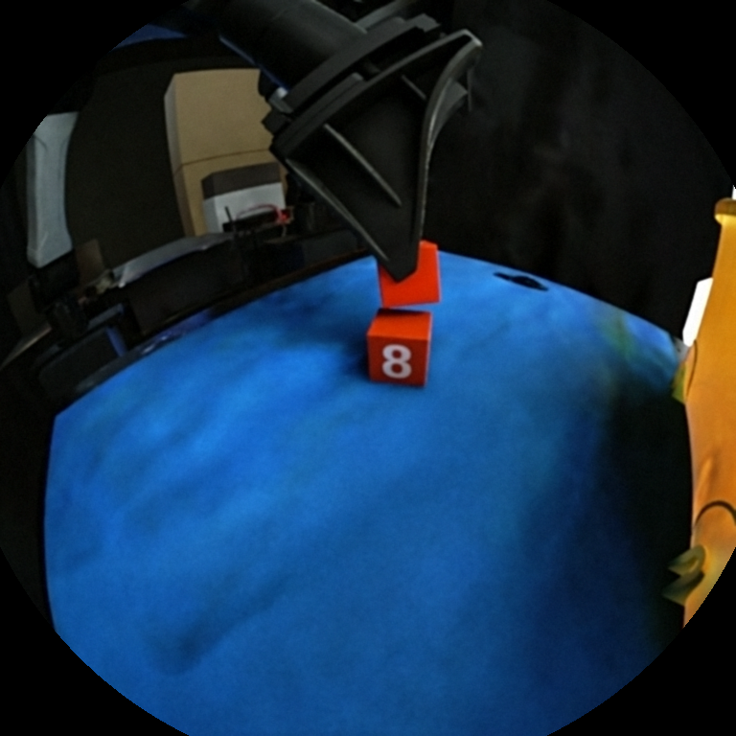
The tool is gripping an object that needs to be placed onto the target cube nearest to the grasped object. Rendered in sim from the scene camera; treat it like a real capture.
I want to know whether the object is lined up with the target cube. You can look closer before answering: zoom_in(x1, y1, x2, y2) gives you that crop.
zoom_in(330, 230, 470, 370)
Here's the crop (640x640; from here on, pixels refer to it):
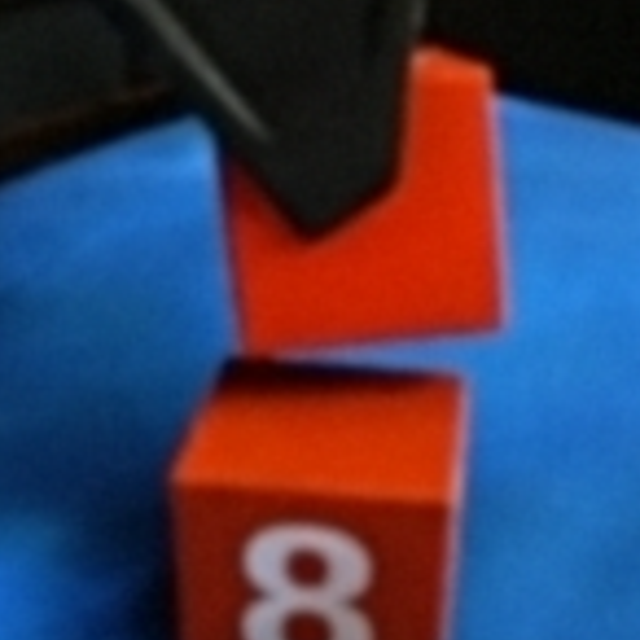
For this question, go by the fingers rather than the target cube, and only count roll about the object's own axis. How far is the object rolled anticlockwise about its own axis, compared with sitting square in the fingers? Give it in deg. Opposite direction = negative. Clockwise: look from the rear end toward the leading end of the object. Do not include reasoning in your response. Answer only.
11
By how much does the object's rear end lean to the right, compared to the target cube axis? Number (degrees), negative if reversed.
-5
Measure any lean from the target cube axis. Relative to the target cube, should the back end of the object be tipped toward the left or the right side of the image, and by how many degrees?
Toward the right side, 5 degrees
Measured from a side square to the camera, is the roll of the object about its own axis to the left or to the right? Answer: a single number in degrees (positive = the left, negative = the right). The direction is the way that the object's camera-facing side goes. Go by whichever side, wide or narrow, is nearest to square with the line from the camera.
-6
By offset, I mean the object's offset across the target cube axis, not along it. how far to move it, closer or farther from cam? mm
closer, 16.8 mm
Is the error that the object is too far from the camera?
Yes
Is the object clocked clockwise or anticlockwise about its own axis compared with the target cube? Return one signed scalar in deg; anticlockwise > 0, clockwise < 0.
14
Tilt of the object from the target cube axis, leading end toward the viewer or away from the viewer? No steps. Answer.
toward
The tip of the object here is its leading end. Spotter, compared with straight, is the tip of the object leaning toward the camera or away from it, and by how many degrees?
Toward the camera, 8°
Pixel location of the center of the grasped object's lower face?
[359, 312]
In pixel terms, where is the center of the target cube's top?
[328, 417]
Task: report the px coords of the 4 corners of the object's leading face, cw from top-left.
[233, 295], [457, 271], [508, 334], [241, 363]
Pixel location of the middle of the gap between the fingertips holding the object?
[367, 183]
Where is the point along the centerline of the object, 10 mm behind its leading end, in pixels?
[352, 232]
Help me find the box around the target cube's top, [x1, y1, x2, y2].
[165, 352, 468, 499]
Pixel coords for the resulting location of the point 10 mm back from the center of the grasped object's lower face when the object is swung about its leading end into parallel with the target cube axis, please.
[360, 235]
